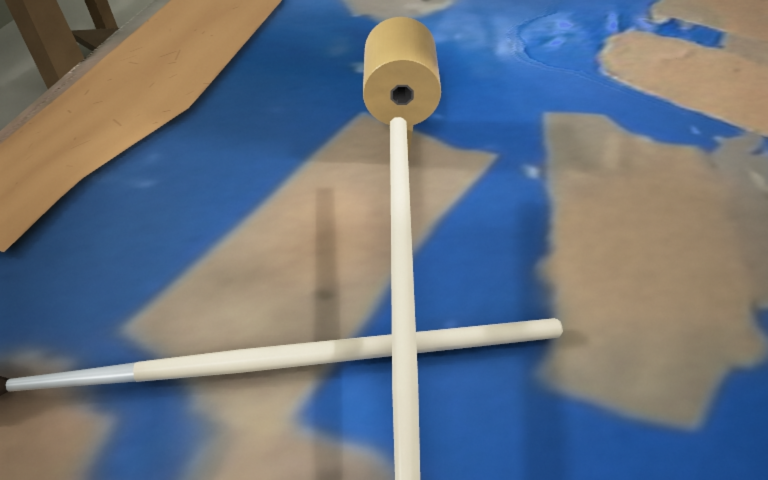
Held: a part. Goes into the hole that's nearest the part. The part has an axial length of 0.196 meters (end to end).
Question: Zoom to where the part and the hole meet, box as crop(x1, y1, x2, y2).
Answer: crop(350, 60, 470, 180)
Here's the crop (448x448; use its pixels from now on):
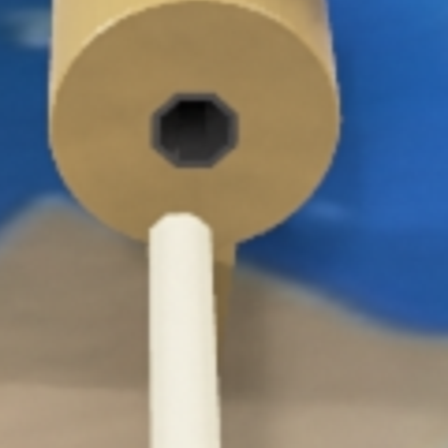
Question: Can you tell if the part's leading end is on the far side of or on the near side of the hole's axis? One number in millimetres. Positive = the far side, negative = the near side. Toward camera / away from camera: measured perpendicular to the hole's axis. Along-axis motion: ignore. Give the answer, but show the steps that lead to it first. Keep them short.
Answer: Leading end at [179, 231], hole at [194, 130]
Gap along the axis ≈ 18.9 mm
Pushed straight in, it lands at [176, 128]
Its miss has a component of 3.0 px to the near side
Scale that way ≈ 8.06 px/mm
Offset = 3.0 / 8.06 = 0.4 mm
Final answer: -0.4
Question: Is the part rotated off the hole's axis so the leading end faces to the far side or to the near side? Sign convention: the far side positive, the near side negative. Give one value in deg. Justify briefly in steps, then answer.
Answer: Leading end at [179, 231]
20 mm back along its center line: [183, 370]
If it were straight, that would be at [183, 354]
The difference has a component of 16.1 px to the far side
At about 8.26 px/mm, that's 16.1 / 8.26 = 1.9 mm
Its tail end leans asin(1.9 / 20) = 5° that way, so its leading end points to the near side
Final answer: -5
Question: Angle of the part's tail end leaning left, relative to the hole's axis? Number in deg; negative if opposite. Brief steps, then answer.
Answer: Leading end at [179, 231]
20 mm back along its center line: [183, 370]
If it were straight, that would be at [183, 354]
The difference has a component of 1.2 px left
At about 10.46 px/mm, that's 1.2 / 10.46 = 0.1 mm
Its tail end leans asin(0.1 / 20) = 0° that way
Final answer: 0
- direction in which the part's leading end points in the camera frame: [0.00, -0.79, 0.61]
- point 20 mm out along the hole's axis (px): [199, 240]
